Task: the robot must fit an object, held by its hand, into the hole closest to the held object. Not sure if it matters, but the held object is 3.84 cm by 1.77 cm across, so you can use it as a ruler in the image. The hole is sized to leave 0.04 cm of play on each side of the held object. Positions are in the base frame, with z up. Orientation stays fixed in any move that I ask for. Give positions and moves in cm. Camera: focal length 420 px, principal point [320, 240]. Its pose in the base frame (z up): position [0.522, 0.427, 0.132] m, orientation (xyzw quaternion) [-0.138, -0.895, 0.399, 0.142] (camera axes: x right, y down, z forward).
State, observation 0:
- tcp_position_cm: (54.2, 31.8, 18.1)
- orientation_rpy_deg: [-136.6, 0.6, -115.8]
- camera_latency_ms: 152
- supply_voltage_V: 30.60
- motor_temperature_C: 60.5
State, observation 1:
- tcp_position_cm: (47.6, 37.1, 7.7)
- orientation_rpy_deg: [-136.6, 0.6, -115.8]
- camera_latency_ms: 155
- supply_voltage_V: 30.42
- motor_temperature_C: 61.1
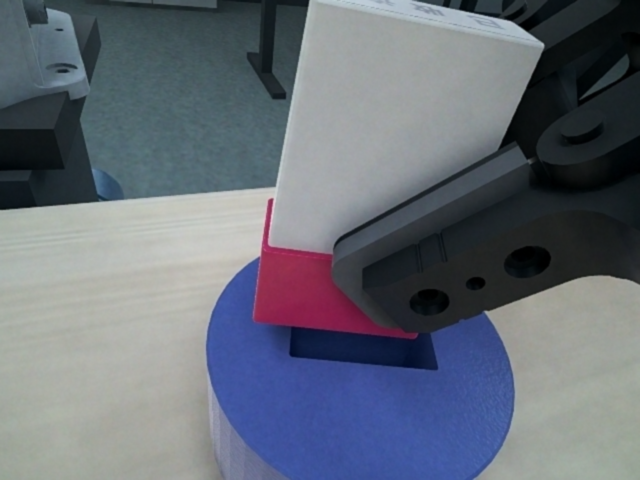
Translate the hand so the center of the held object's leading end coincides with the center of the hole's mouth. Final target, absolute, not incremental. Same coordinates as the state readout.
(46.6, 37.3, 6.2)

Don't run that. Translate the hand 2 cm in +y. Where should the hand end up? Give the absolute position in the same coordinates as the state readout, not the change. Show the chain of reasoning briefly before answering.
Now at (47.6, 37.1, 7.7)
Move by (0.0, 2.0, 0.0)
x: 47.6 + 0.0 = 47.6
y: 37.1 + 2.0 = 39.1
z: 7.7 + 0.0 = 7.7
=> (47.6, 39.1, 7.7)

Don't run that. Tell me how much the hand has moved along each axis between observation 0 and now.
(-6.6, 5.3, -10.4)

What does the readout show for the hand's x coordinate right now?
47.6 cm
